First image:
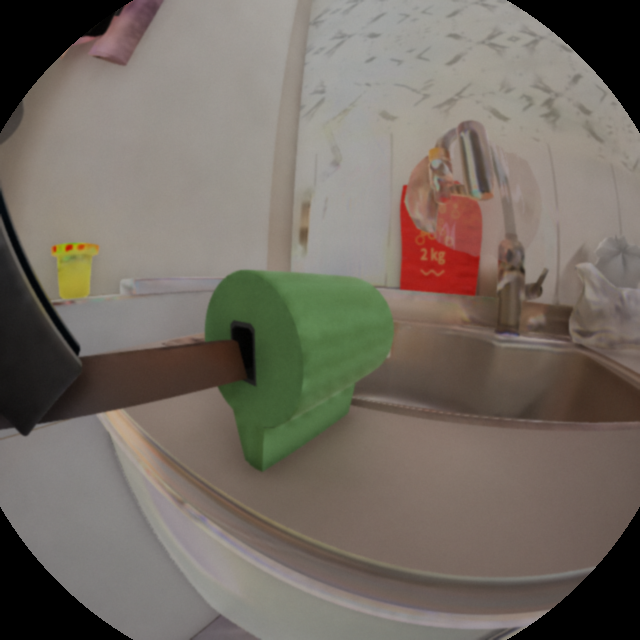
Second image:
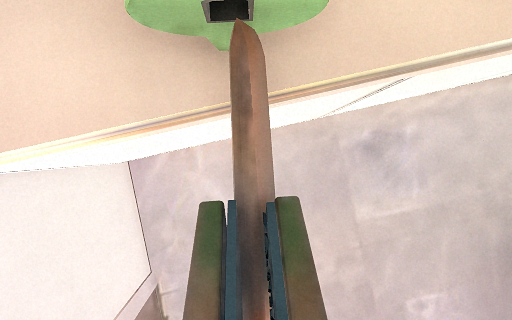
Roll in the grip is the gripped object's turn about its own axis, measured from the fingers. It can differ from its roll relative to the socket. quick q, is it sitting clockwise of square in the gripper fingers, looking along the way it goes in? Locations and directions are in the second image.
no
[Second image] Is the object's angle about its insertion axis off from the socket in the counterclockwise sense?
Yes.
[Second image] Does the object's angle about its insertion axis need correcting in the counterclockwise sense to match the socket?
No.
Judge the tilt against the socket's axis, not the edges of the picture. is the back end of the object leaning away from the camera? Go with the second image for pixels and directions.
no
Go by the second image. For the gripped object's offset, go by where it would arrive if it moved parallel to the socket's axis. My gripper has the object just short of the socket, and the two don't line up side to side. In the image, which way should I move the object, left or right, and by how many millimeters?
Left, 4 mm
